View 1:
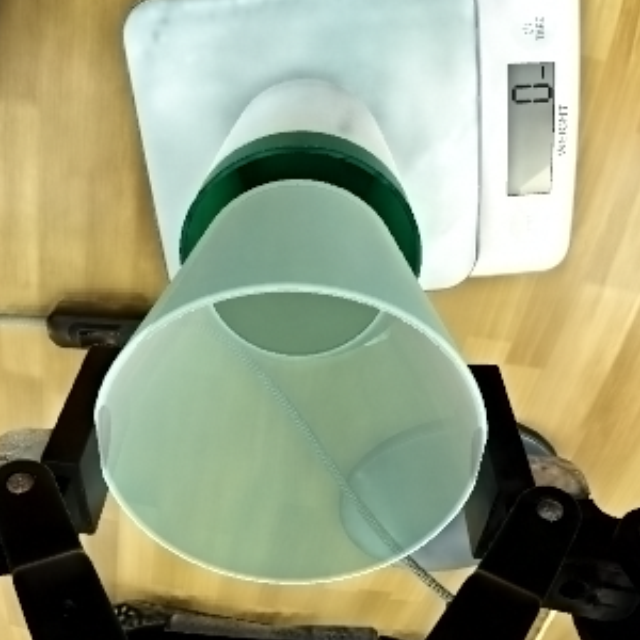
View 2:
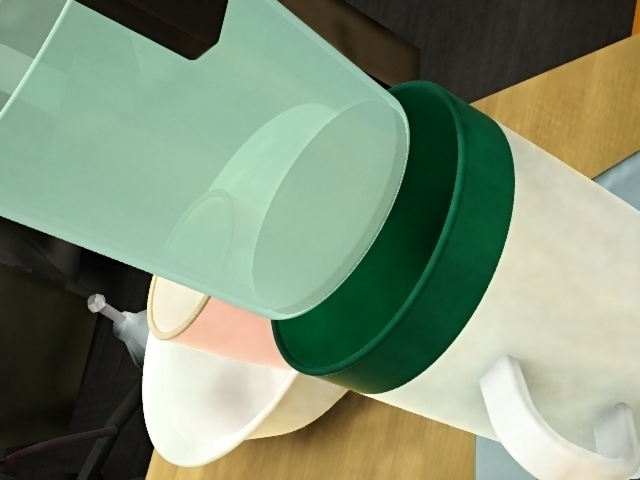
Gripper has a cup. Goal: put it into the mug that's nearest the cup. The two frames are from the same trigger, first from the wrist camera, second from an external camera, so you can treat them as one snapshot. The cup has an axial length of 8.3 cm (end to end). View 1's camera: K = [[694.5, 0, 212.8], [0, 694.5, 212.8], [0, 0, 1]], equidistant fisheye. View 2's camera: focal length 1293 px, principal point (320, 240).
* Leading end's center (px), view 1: (297, 272)
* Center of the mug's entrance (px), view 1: (300, 262)
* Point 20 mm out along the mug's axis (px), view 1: (297, 297)
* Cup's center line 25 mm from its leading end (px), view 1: (296, 315)
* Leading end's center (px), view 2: (330, 207)
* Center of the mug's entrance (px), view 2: (358, 224)
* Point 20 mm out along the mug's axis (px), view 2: (288, 190)
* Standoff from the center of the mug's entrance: 8 mm
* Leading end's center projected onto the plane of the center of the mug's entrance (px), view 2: (357, 220)
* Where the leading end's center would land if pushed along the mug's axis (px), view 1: (298, 259)
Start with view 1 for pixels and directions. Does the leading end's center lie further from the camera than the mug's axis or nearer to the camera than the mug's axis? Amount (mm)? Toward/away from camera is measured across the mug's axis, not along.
Nearer, 1 mm
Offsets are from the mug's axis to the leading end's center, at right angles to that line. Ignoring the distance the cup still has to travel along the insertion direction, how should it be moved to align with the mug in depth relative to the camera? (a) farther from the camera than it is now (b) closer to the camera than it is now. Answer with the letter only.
a
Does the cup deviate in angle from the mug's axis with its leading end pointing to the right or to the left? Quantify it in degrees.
Left, 1 deg
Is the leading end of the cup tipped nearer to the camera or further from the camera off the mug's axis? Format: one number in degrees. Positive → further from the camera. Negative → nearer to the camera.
4
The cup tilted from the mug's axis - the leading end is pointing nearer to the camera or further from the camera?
Further
